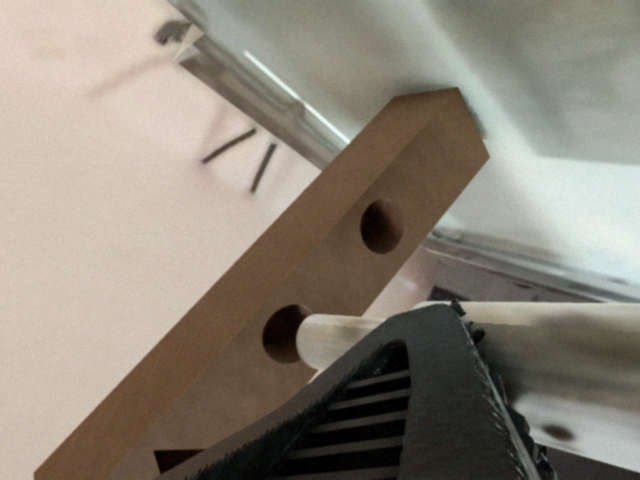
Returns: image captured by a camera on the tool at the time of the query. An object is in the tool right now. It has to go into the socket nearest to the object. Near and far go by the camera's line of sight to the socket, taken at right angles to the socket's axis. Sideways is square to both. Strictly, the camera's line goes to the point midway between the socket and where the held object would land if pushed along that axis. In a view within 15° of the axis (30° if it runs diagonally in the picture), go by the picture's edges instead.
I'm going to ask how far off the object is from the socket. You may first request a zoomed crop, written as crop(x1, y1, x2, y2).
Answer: crop(180, 210, 390, 420)
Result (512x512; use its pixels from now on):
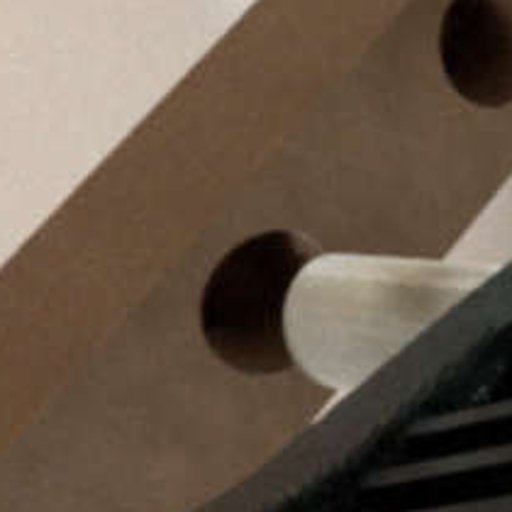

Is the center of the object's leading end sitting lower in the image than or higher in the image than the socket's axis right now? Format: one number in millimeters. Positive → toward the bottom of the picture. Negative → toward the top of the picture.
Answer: -2.9

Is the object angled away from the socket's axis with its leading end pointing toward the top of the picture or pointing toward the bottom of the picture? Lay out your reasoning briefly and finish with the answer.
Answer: Leading end at (336, 320)
10 mm back along its center line: (385, 327)
If it were straight, that would be at (382, 349)
The difference has a component of 20.6 px toward the top of the picture
At about 8.69 px/mm, that's 20.6 / 8.69 = 2.4 mm
Its tail end leans asin(2.4 / 10) = 14° that way, so its leading end points toward the bottom of the picture
Answer: Down

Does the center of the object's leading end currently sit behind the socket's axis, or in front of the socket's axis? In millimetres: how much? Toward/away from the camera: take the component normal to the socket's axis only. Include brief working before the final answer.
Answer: Leading end at (336, 320), socket at (270, 303)
Gap along the axis ≈ 25.5 mm
Pushed straight in, it lands at (239, 259)
Its miss has a component of 49.8 px toward the viewer
Scale that way ≈ 5.62 px/mm
Offset = 49.8 / 5.62 = 8.9 mm
Answer: In front, 8.9 mm
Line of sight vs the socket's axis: 36°
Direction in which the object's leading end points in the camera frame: [-0.59, 0.10, 0.80]
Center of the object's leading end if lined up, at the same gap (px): (368, 369)
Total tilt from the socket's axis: 15°
